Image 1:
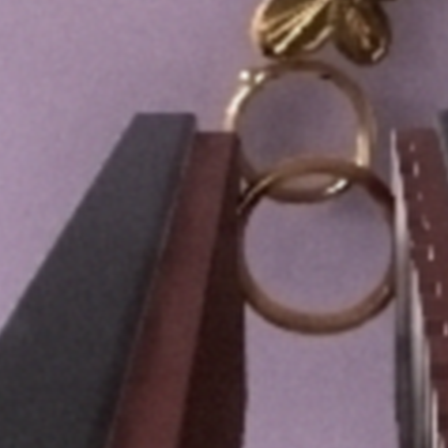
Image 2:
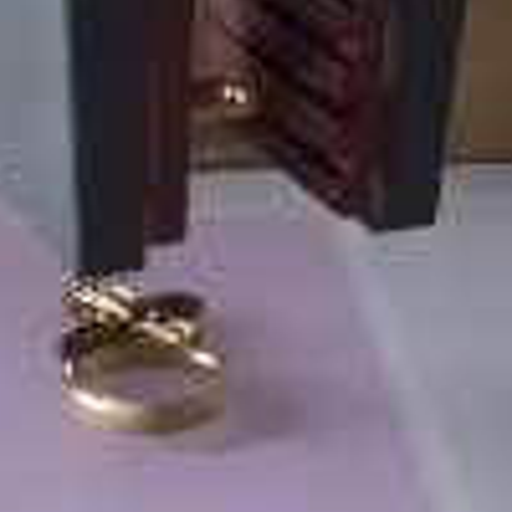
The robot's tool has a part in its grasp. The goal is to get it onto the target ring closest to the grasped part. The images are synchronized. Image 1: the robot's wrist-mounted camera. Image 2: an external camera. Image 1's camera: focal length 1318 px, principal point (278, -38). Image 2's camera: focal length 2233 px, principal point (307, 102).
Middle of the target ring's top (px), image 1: (295, 133)
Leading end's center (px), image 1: (322, 237)
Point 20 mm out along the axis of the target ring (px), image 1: (288, 214)
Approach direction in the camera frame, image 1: [0.04, -0.15, 0.99]
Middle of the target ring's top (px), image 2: (145, 372)
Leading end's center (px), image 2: (184, 131)
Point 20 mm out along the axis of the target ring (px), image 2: (143, 113)
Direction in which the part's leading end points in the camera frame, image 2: [-0.02, 0.95, 0.30]
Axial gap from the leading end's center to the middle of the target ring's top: 19.0 mm
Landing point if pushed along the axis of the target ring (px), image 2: (184, 377)
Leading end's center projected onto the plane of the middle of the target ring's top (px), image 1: (323, 156)

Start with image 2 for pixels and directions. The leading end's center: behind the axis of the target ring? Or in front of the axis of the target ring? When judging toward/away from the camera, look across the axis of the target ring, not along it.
In front

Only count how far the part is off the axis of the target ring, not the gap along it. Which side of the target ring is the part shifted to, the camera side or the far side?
The camera side, 1.0 mm.

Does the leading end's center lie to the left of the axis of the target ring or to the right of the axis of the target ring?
Right

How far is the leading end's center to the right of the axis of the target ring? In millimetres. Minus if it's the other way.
2.9

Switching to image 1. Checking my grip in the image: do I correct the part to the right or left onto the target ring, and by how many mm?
Left, 2.4 mm
